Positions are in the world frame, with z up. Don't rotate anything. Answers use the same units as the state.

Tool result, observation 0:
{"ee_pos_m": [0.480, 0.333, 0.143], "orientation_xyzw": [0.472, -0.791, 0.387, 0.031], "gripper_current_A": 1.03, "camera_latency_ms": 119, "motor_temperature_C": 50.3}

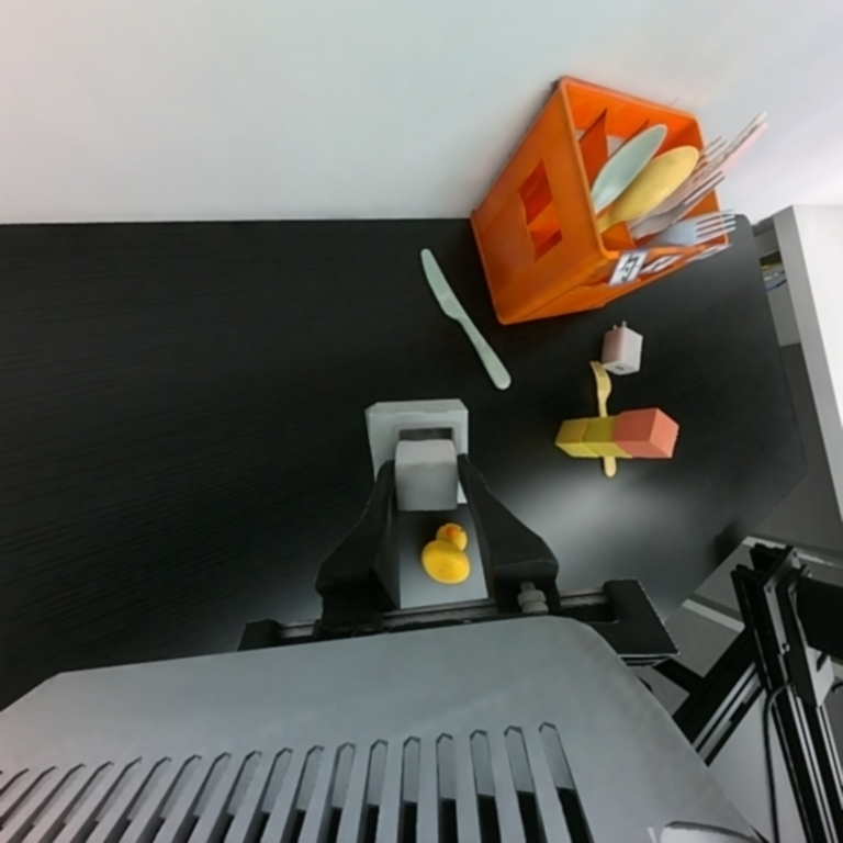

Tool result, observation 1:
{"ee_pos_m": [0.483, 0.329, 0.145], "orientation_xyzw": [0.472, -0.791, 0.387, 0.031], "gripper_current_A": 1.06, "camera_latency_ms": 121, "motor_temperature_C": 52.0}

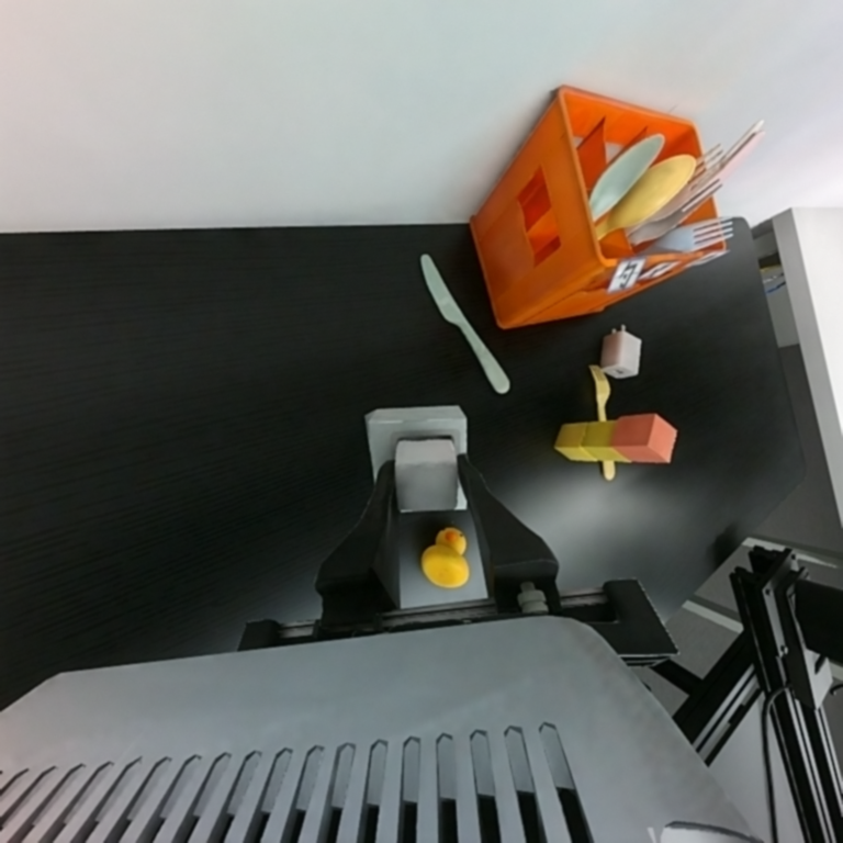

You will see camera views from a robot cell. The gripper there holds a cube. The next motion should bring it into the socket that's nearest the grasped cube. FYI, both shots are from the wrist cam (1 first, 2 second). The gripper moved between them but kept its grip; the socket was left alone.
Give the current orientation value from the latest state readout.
[0.472, -0.791, 0.387, 0.031]
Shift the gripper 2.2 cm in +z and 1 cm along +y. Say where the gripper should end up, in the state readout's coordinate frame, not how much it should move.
[0.483, 0.339, 0.167]
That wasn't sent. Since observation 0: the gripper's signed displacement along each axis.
[0.003, -0.004, 0.002]
